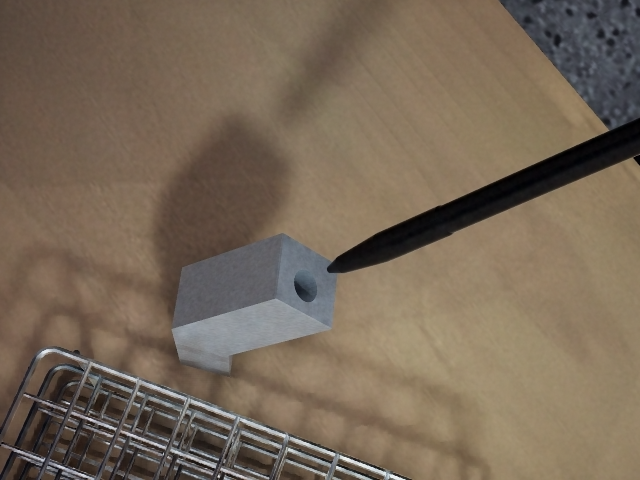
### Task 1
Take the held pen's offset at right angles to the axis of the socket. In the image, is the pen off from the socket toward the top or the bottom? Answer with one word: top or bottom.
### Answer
top
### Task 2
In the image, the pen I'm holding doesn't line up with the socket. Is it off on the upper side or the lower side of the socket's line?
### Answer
upper
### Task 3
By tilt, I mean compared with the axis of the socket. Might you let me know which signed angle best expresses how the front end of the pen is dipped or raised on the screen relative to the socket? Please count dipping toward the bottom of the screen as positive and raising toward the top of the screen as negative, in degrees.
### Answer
+5°
